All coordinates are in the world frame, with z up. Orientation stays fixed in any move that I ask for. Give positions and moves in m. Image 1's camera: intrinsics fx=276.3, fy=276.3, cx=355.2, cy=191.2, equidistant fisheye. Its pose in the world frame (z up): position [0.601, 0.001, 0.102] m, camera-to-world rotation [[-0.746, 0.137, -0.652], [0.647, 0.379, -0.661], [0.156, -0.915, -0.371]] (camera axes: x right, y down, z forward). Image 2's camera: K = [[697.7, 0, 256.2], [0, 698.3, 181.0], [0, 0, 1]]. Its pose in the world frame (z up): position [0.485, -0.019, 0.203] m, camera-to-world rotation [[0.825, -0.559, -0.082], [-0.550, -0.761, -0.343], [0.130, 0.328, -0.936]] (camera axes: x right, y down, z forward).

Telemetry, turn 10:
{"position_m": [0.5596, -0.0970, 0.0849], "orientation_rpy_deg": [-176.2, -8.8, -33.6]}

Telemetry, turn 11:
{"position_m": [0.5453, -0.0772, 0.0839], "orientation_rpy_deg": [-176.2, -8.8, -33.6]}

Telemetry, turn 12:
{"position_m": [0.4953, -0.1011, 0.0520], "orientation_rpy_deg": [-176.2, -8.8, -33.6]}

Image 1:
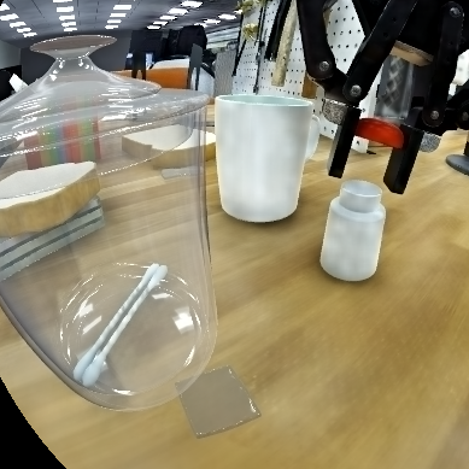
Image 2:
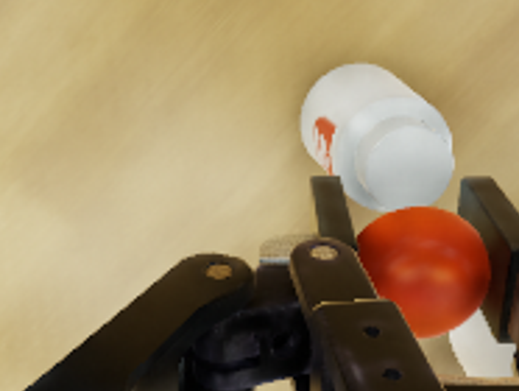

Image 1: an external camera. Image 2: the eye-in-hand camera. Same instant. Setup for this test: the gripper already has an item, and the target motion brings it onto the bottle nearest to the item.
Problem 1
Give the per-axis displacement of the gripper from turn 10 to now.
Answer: [-0.0643, -0.0041, -0.0329]
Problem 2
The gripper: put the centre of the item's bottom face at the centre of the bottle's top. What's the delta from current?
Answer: [0.0125, 0.0079, -0.0224]
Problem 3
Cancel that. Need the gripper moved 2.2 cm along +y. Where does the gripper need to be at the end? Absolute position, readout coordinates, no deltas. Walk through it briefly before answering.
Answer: Now at [0.4953, -0.1011, 0.0520]
Move by [0.0000, 0.0220, 0.0000]
x: 0.4953 + 0.0000 = 0.4953
y: -0.1011 + 0.0220 = -0.0791
z: 0.0520 + 0.0000 = 0.0520
Answer: [0.4953, -0.0791, 0.0520]
